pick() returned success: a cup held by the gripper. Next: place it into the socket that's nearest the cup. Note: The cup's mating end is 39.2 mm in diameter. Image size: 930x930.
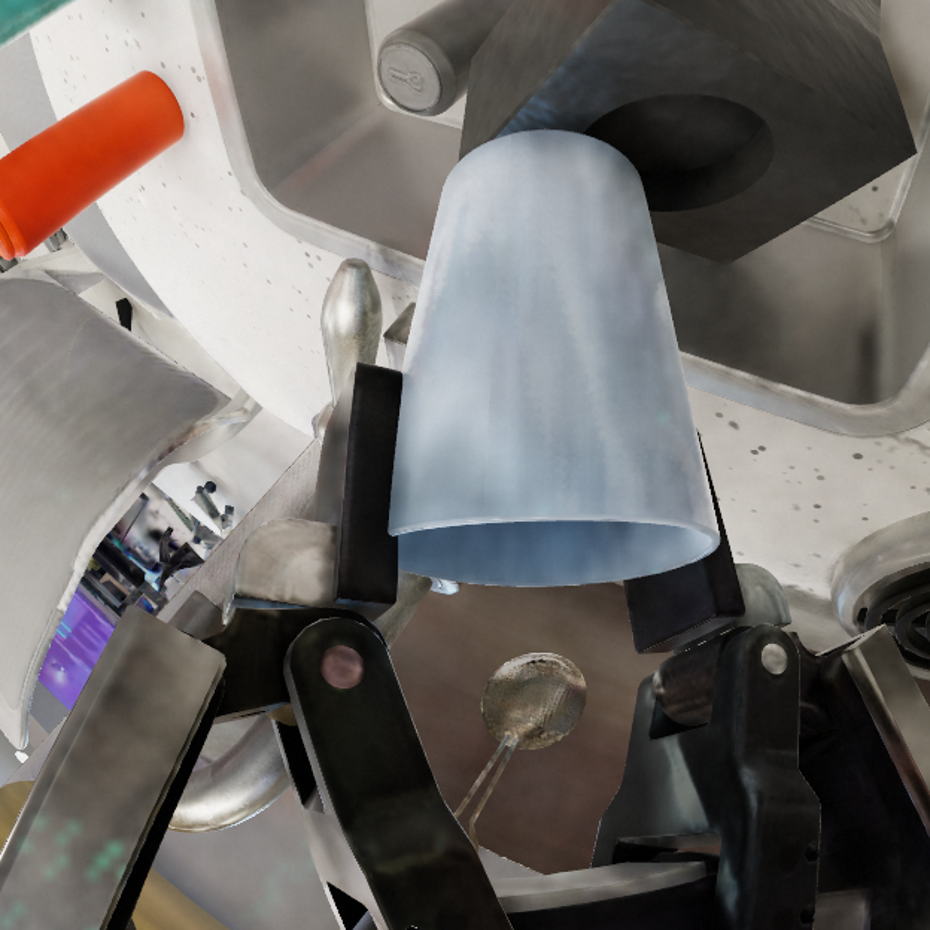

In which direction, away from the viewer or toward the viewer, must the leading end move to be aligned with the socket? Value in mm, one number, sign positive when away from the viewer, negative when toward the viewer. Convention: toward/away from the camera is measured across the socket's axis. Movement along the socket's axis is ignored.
6.5
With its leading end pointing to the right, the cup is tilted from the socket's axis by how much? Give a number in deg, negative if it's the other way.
-5
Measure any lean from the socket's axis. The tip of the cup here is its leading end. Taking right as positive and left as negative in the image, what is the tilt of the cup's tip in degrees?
-5°
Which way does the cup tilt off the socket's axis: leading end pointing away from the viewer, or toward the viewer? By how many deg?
Away, 10°
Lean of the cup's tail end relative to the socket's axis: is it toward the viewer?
Yes
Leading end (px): (542, 200)
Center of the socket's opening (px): (675, 159)
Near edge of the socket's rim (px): (681, 93)
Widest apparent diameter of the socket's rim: 201 px
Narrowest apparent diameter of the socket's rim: 117 px
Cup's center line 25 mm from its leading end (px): (547, 315)
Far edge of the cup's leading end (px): (551, 260)
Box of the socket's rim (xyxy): [573, 94, 775, 211]
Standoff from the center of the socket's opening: 13.1 mm
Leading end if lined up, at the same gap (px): (679, 215)
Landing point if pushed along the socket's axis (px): (545, 143)
